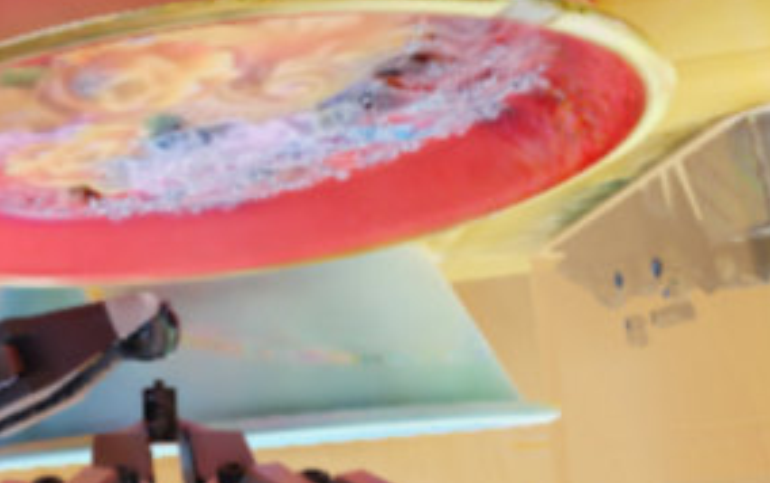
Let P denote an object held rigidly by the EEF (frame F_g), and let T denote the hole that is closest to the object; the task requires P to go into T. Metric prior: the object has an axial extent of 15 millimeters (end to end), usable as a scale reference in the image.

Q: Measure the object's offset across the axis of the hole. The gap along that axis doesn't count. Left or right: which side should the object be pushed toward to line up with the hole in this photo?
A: left
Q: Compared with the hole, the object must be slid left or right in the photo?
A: Left
